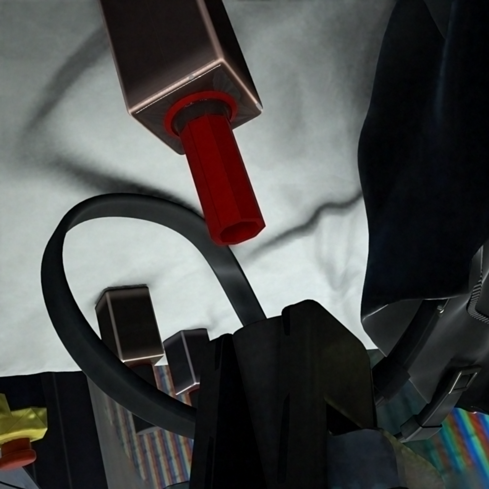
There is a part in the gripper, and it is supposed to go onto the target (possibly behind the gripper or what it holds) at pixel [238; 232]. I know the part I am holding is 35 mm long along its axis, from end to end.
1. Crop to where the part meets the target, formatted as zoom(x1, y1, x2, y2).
zoom(100, 190, 350, 440)
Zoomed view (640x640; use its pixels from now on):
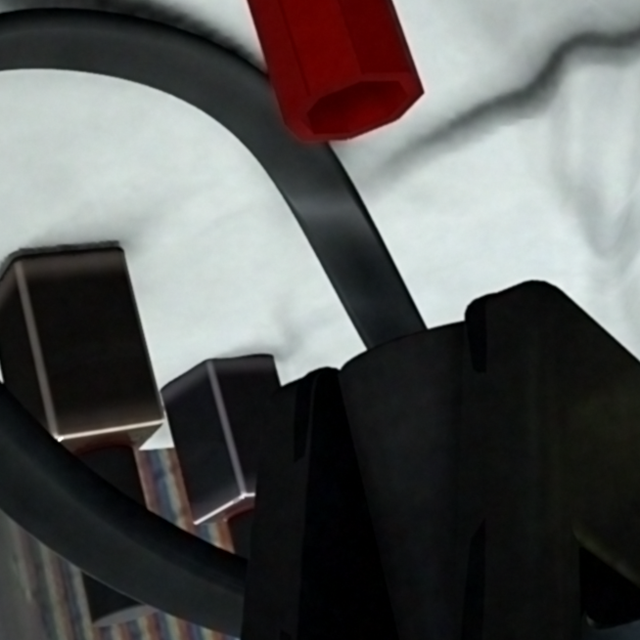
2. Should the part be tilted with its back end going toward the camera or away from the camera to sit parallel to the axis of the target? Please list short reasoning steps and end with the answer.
If it were straight, the part would be seen about 75° from end-on
It's seen about 79° from end-on
Its back end leans 79 - 75 = 4° away from the camera, so its leading end points toward the camera
Answer: Toward
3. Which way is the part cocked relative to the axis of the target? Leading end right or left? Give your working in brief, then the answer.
Leading end at (438, 347)
10 mm back along its center line: (470, 469)
If it were straight, that would be at (477, 465)
The difference has a component of 8.4 px left
At about 12.77 px/mm, that's 8.4 / 12.77 = 0.7 mm
Its back end leans asin(0.7 / 10) = 4° that way, so its leading end points right
Answer: Right
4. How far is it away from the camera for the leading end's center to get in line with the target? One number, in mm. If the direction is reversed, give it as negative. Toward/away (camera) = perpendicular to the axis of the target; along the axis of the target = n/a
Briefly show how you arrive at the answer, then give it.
Leading end at (438, 347), target at (355, 108)
Gap along the axis ≈ 22.7 mm
Pushed straight on, it lands at (358, 104)
Its miss has a component of 2.8 px toward the camera
Scale that way ≈ 4.74 px/mm
Offset = 2.8 / 4.74 = 0.6 mm
Answer: 0.6
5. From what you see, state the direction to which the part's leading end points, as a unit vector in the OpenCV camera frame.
[-0.23, -0.91, 0.33]
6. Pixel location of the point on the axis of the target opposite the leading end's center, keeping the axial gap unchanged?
(434, 350)
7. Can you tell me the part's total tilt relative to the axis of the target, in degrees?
5°
